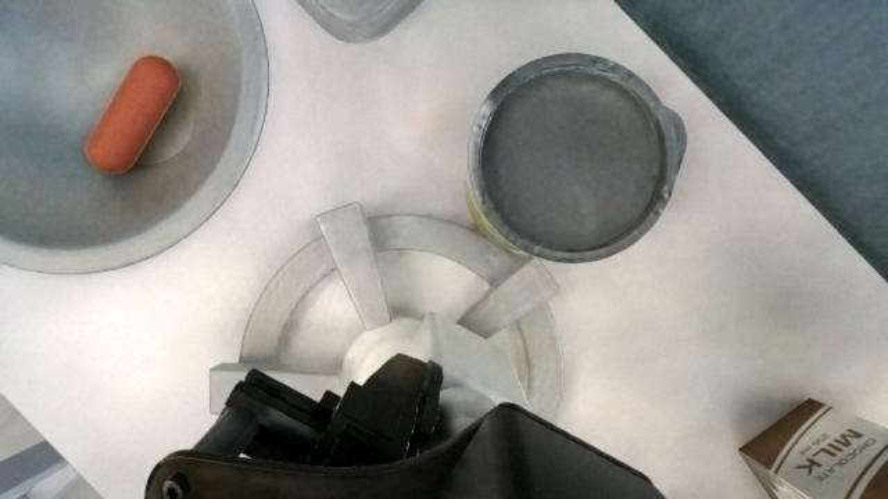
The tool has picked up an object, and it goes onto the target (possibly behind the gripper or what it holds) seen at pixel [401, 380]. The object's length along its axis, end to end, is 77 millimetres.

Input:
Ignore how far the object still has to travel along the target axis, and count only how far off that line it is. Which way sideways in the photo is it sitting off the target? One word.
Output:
right

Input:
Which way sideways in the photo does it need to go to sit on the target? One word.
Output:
left

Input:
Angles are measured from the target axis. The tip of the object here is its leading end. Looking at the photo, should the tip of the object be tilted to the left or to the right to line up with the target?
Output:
To the right.

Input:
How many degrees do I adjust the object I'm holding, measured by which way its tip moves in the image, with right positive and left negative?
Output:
2°

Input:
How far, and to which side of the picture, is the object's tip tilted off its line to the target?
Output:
2° to the left

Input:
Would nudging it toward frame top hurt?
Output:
Yes

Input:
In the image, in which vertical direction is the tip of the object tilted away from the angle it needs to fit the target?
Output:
Up

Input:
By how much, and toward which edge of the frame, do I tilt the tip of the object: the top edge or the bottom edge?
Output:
4° toward the bottom edge

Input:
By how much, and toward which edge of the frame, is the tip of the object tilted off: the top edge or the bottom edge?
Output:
4° toward the top edge
